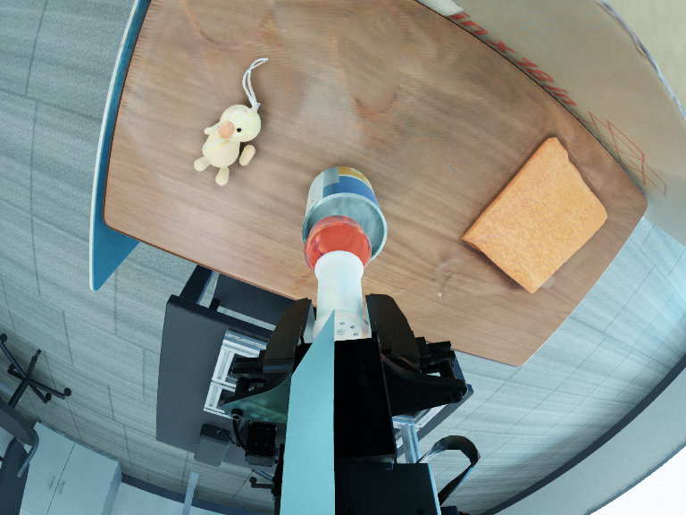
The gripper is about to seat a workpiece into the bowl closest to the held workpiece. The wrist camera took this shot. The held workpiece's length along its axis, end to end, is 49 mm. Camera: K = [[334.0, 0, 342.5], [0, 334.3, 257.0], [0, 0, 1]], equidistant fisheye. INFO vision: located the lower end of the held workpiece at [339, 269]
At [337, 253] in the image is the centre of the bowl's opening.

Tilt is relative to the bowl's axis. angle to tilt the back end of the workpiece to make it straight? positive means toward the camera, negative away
+8°

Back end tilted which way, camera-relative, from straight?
Away from the camera.

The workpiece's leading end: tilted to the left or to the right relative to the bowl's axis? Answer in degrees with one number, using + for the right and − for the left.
1

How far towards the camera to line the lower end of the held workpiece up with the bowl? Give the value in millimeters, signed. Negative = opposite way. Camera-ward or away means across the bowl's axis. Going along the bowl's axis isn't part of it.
-5.7
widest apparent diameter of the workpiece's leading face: 48 px
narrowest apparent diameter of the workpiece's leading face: 36 px
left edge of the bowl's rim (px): [307, 255]
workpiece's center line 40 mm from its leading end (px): [340, 320]
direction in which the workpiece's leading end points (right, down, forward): [-0.02, -0.63, 0.78]
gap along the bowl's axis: 29.7 mm
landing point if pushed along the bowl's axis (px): [337, 246]
